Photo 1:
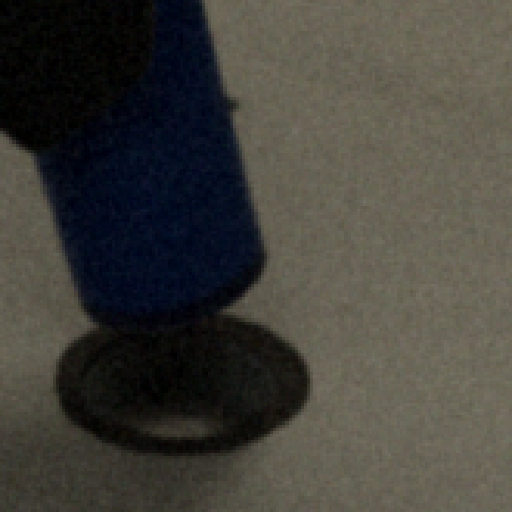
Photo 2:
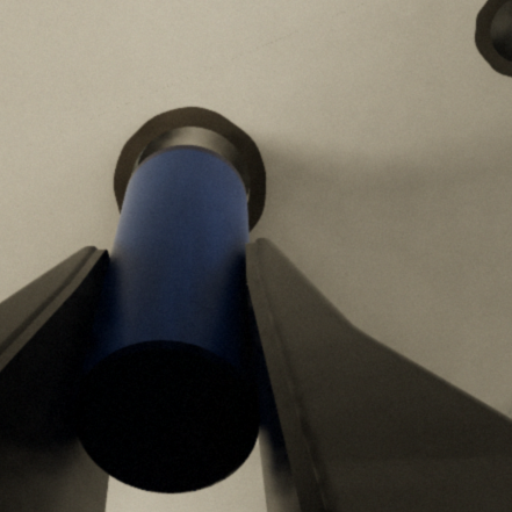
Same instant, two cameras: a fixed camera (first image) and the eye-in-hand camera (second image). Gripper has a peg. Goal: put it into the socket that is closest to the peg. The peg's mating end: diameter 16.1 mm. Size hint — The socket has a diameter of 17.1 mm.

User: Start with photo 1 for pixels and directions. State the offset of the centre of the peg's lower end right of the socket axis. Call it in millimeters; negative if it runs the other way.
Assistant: -0.5

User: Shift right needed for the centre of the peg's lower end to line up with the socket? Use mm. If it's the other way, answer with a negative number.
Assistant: 0.5

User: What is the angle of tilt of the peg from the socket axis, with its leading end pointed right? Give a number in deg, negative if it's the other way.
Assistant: 14

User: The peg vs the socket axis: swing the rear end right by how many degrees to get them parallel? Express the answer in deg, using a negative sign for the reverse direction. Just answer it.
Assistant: 14

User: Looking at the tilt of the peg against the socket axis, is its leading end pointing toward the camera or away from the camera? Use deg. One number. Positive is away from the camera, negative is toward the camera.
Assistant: -1
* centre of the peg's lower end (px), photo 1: (173, 281)
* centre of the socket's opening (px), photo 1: (178, 379)
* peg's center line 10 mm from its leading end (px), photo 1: (144, 177)
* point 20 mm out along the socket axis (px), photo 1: (178, 174)
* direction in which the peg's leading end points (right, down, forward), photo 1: [0.29, 0.77, 0.57]
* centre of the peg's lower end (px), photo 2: (186, 200)
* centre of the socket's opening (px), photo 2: (189, 186)
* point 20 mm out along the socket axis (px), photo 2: (180, 209)
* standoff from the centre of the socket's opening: 9.9 mm
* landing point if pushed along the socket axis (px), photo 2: (190, 190)
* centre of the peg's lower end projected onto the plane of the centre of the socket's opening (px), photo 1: (173, 379)
